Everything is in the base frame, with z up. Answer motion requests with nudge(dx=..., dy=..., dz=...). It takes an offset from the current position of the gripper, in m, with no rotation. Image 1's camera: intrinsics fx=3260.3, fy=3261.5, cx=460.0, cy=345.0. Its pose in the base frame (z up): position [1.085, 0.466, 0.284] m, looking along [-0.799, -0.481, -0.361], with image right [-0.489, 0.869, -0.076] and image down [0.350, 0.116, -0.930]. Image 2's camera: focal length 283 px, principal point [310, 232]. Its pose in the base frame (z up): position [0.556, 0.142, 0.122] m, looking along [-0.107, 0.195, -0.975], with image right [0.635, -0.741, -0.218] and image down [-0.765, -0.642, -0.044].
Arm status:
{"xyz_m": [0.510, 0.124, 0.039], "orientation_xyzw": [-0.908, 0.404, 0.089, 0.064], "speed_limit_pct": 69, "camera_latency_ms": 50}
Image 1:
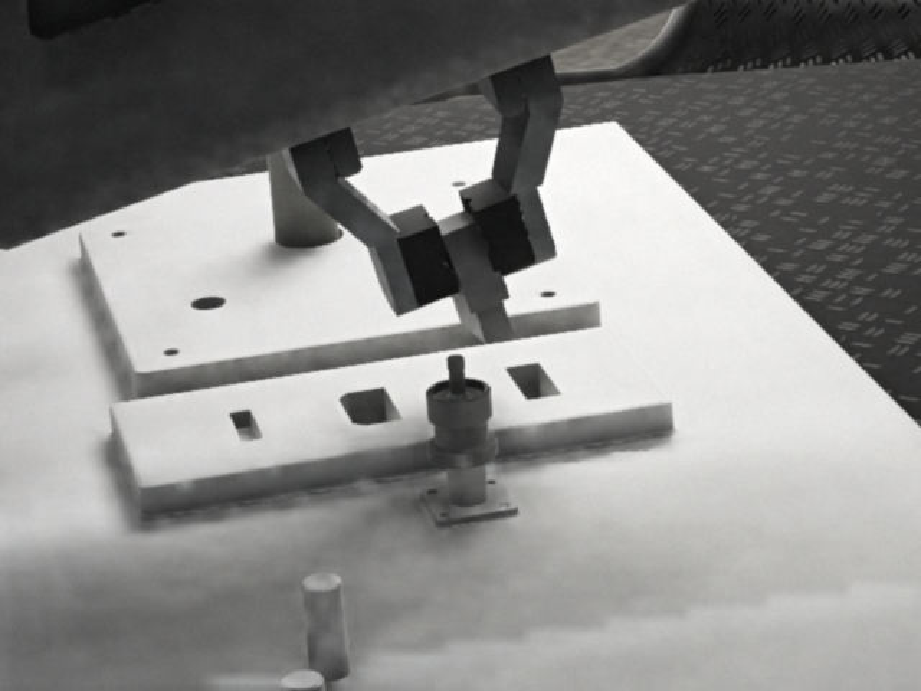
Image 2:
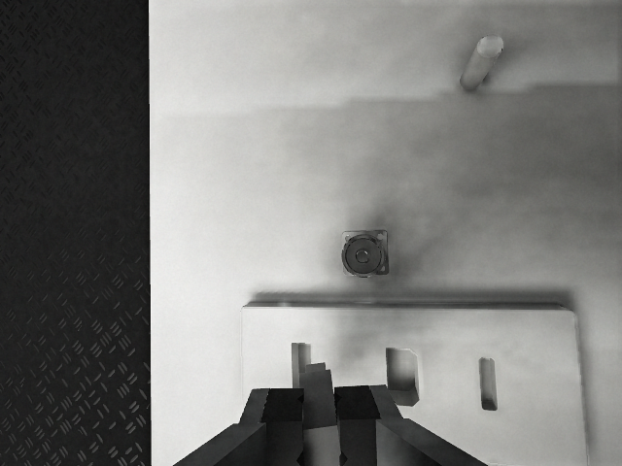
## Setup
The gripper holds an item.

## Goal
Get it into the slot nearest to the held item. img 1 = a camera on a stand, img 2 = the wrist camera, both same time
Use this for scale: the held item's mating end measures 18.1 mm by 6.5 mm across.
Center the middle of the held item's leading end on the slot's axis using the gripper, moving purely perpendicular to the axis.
nudge(dx=-0.006, dy=0.007, dz=0.000)
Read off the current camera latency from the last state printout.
50 ms
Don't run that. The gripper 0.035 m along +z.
nudge(dx=0.000, dy=0.000, dz=0.035)
